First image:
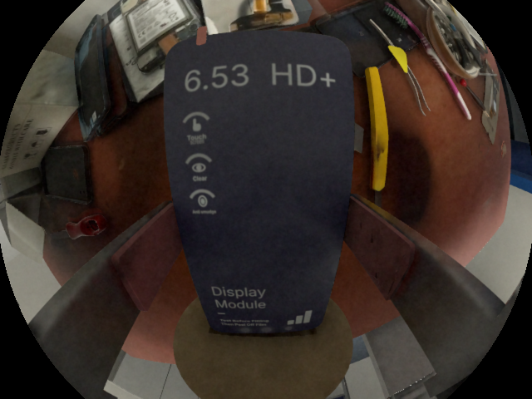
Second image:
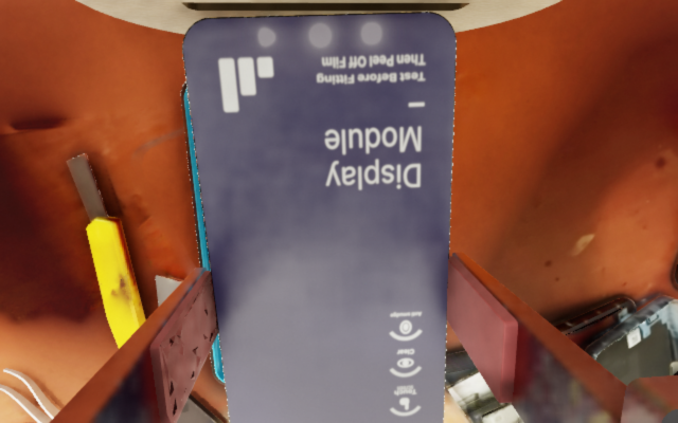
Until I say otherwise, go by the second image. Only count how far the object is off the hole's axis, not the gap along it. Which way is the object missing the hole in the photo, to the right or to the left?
It's missing it to the left.
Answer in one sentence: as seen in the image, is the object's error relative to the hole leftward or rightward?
Its error is leftward.
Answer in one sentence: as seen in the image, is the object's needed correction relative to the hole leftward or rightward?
Its needed correction is rightward.
